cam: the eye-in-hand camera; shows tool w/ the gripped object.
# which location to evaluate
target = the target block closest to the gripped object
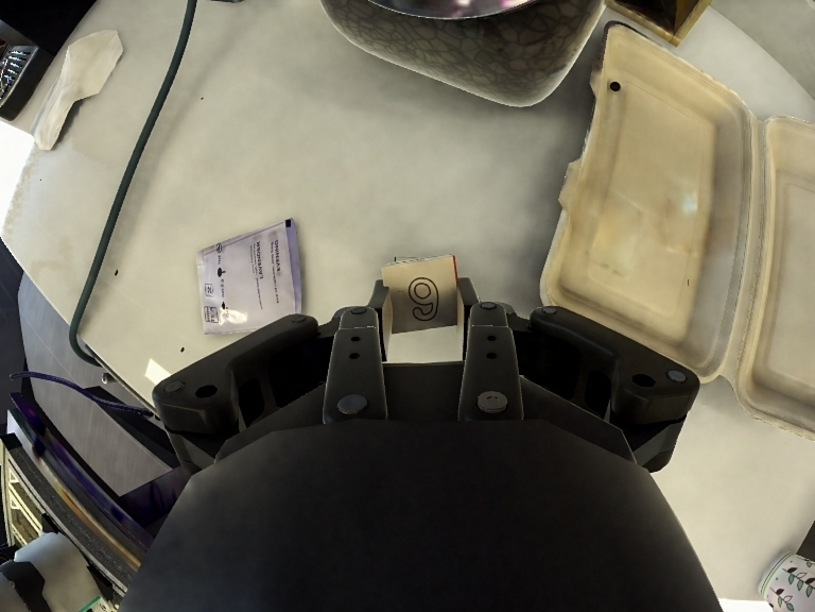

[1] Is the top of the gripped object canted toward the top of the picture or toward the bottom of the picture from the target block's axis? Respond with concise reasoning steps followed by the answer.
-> Leading end at (423, 287)
20 mm back along its center line: (423, 292)
If it were straight, that would be at (421, 283)
The difference has a component of 8.9 px toward the bottom of the picture
At about 2.29 px/mm, that's 8.9 / 2.29 = 3.9 mm
Its top leans asin(3.9 / 20) = 11° that way, so its leading end points toward the top of the picture
Answer: down
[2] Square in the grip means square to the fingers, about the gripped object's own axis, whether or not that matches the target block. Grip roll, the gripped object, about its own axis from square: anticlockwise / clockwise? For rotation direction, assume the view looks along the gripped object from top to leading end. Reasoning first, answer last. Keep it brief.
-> Across its leading end, its midline runs from (392, 292) to (454, 283)
Square in the fingers, that would run from (391, 288) to (454, 286)
So it's rolled about 7° anticlockwise
Answer: anticlockwise
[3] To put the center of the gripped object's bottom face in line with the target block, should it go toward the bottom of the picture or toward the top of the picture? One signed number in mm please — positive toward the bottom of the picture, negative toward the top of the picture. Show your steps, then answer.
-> Leading end at (423, 287), target block at (423, 285)
Gap along the axis ≈ 9.0 mm
Pushed straight on, it lands at (423, 289)
Its miss has a component of 3.5 px toward the bottom of the picture
Scale that way ≈ 1.94 px/mm
Offset = 3.5 / 1.94 = 1.8 mm
Answer: -1.8
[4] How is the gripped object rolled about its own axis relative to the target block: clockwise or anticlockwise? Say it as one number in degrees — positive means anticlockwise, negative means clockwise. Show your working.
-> Across its leading end, its midline runs from (392, 292) to (454, 283)
Matched to the target block, that would run from (391, 286) to (454, 288)
So it's rolled about 10° anticlockwise
Answer: 10
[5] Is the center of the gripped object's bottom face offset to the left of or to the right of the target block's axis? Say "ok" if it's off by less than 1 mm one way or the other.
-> ok
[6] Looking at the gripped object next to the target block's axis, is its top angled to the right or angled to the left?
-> right
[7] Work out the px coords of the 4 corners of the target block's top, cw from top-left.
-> (394, 256), (454, 258), (452, 316), (391, 313)
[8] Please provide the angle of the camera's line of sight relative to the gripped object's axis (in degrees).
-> 6
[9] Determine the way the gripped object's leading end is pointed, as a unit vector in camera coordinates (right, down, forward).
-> [0.04, -0.15, 0.99]
